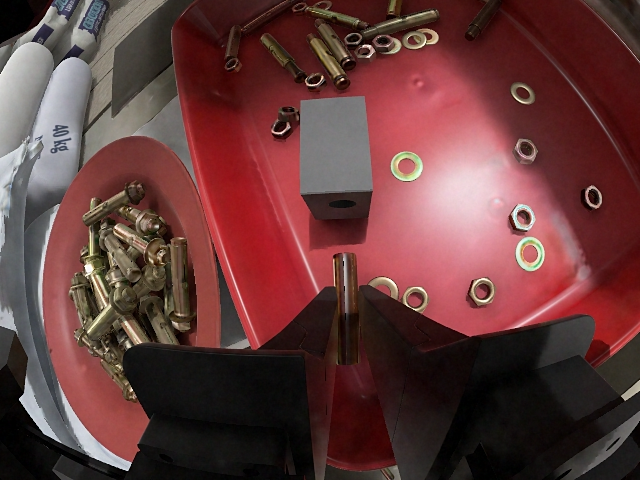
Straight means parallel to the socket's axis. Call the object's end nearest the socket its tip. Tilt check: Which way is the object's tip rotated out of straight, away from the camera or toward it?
The tip is rotated 7° away from the camera.
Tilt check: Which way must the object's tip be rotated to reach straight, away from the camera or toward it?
The tip must be rotated 7° toward the camera.
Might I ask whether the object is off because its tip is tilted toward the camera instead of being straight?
No
